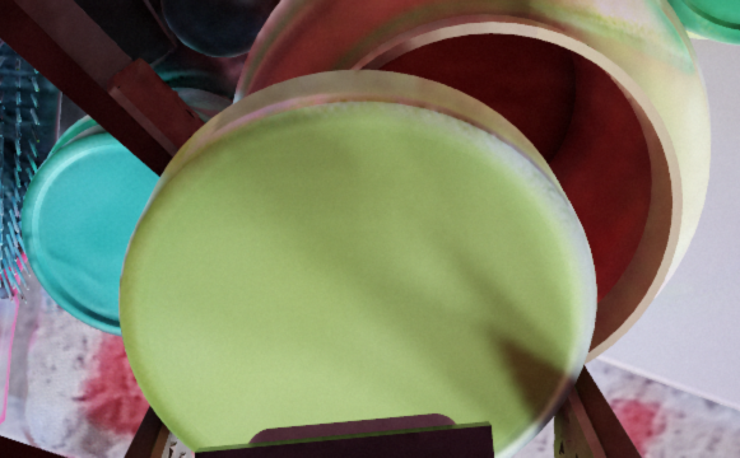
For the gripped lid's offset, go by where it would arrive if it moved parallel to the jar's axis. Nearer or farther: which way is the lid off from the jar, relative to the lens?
Farther
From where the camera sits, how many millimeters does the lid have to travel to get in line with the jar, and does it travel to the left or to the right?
25.2 mm, to the right
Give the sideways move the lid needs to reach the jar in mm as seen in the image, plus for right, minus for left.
+25.2 mm
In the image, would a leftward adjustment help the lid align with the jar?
No
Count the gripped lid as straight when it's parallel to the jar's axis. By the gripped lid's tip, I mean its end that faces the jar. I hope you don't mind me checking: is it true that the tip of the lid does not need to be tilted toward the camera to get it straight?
Yes
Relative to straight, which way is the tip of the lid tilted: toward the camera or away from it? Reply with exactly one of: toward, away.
toward
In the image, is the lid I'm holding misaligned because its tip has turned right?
No
